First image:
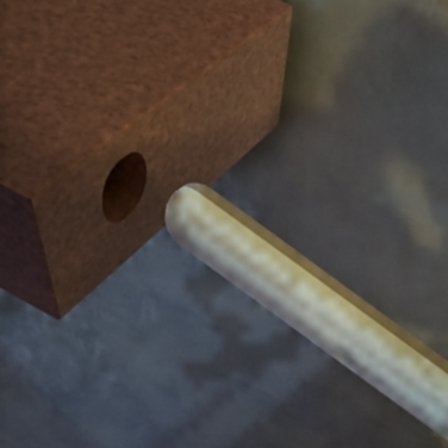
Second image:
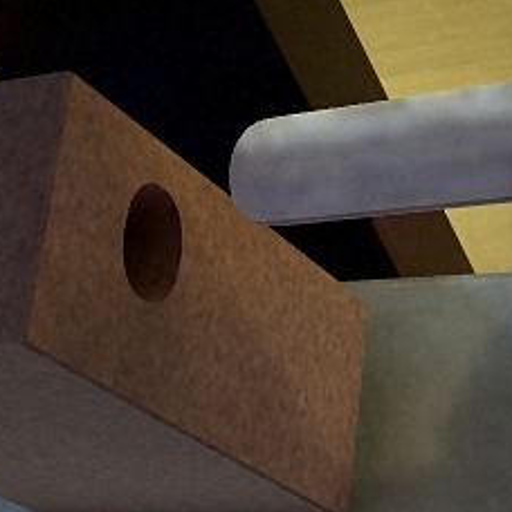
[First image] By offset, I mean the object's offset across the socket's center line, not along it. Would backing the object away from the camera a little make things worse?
No

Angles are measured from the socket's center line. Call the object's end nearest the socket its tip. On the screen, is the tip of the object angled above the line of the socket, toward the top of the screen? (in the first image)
Yes

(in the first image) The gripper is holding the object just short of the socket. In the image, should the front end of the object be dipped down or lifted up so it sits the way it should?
down

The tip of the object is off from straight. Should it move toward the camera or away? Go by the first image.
toward

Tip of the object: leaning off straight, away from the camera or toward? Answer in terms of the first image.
Away

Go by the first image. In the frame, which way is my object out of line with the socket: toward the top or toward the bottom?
top

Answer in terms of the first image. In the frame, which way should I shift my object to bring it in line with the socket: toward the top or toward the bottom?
bottom
